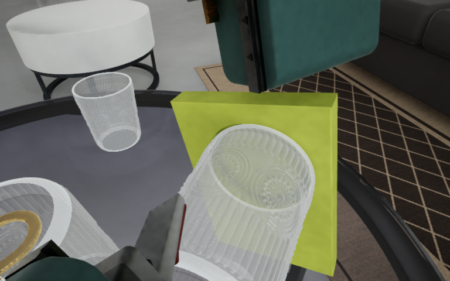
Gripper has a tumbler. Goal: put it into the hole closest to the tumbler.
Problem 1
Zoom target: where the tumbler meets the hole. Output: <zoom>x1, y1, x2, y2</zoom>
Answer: <zoom>150, 31, 400, 281</zoom>
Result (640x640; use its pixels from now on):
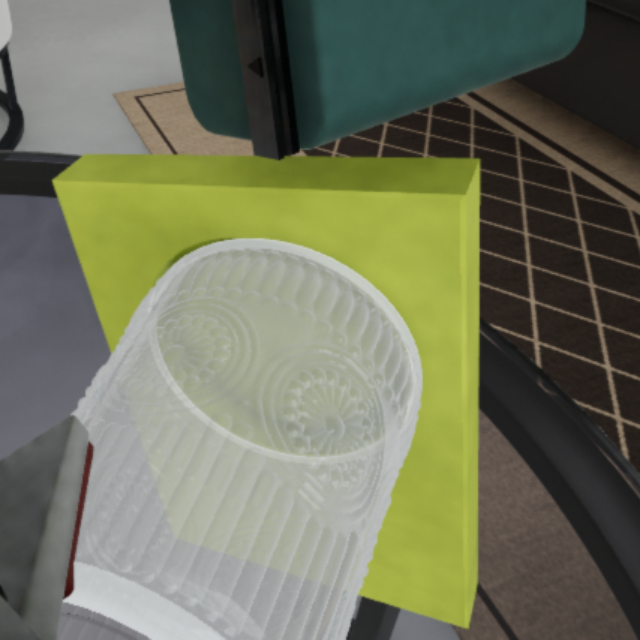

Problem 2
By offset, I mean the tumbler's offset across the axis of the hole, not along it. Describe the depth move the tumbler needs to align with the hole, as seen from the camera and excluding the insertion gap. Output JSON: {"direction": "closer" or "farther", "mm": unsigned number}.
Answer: {"direction": "farther", "mm": 9.6}

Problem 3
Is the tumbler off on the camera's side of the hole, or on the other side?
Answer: the camera's side

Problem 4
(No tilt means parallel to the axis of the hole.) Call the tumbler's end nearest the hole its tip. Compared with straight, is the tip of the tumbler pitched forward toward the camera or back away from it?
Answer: The tip is pitched back away from the camera.

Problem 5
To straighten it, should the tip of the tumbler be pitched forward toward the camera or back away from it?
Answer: The tip should be pitched forward toward the camera.

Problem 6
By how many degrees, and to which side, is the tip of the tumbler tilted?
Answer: 3° to the left

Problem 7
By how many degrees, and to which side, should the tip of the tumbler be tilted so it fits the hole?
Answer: 3° to the right

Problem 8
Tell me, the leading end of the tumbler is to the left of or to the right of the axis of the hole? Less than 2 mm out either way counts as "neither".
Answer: right

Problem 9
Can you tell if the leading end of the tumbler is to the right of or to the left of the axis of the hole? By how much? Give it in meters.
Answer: right, 0.0028 m

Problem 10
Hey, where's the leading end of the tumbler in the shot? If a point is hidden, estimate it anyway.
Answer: (276, 358)

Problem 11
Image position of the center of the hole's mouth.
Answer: (267, 355)

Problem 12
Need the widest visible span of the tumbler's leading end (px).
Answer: 287 px

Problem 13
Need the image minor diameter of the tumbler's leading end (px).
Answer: 206 px

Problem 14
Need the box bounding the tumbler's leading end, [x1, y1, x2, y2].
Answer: [150, 237, 422, 460]

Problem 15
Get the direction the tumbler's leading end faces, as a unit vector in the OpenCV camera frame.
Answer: [0.38, -0.54, 0.75]

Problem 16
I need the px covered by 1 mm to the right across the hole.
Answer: 3.4

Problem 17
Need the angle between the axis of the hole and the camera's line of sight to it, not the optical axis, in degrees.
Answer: 47 degrees

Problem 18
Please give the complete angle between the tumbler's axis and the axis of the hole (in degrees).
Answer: 5 degrees
